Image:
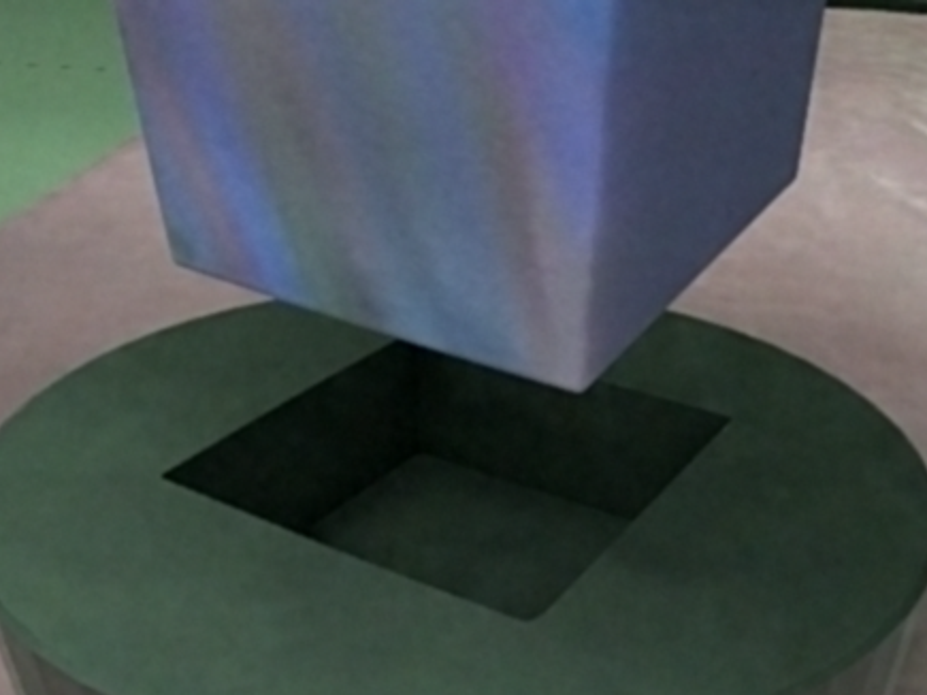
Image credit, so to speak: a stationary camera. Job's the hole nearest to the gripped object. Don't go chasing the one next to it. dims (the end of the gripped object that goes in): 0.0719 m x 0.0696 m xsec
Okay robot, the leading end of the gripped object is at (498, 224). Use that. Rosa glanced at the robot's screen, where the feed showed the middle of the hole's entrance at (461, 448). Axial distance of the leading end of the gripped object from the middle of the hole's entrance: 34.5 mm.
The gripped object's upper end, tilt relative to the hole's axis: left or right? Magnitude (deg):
left, 3 deg

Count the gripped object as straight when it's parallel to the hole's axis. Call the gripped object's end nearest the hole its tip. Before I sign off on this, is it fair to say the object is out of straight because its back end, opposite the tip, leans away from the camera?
No

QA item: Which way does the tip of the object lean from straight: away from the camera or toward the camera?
The tip leans 6° away from the camera.

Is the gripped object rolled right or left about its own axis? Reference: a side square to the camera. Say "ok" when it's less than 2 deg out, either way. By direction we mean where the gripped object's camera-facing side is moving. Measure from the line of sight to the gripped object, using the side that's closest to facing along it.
left
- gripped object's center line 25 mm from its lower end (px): (490, 18)
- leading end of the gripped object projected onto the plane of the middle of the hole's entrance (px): (496, 448)
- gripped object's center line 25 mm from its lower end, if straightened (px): (500, 14)
